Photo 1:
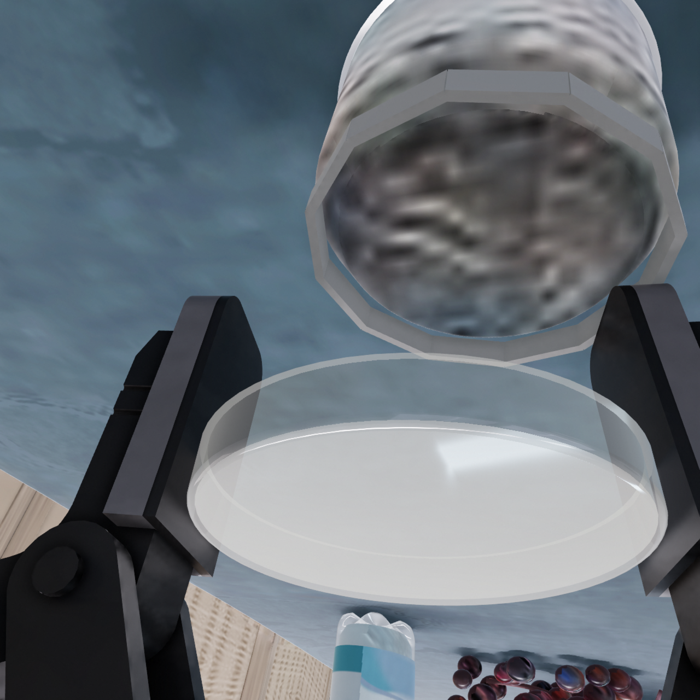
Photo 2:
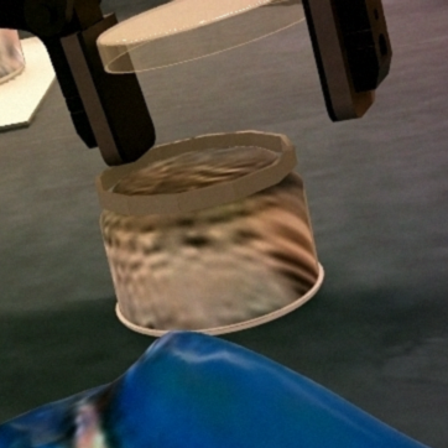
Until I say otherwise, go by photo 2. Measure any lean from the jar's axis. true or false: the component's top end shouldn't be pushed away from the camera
true

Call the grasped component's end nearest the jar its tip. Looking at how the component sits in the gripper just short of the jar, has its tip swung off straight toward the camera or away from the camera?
Its tip has swung 2° toward the camera.

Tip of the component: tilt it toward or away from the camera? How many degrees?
Away, 2°

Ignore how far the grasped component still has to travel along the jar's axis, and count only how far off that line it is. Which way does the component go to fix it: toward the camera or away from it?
Toward the camera, 10.6 mm.

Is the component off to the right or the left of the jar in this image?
The right

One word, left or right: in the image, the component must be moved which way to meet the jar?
left

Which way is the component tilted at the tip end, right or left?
Right

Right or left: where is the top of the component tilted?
left

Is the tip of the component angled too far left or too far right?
Too far right
